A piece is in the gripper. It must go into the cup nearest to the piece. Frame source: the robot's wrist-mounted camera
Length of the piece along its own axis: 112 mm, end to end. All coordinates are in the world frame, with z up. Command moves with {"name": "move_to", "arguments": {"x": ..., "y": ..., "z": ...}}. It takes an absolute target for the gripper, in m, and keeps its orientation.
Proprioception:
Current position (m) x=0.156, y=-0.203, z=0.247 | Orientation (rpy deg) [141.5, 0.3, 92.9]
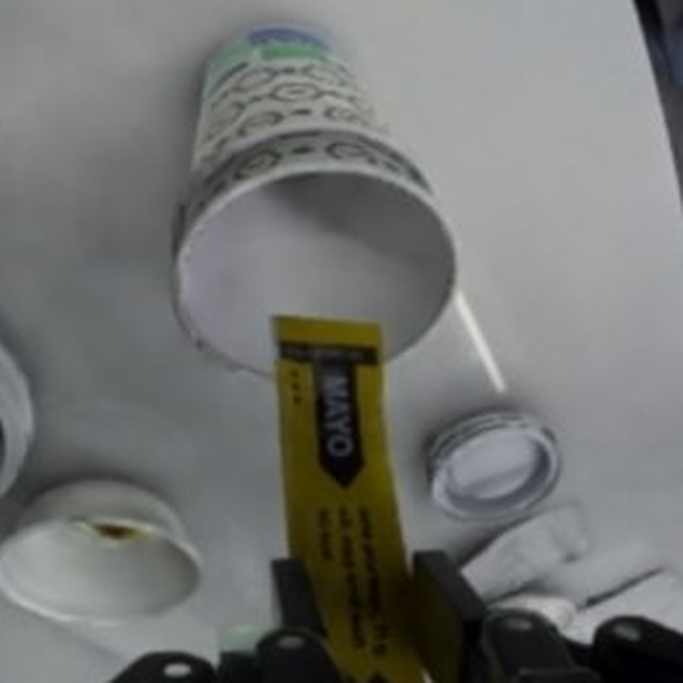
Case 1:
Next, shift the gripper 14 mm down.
{"name": "move_to", "arguments": {"x": 0.156, "y": -0.203, "z": 0.233}}
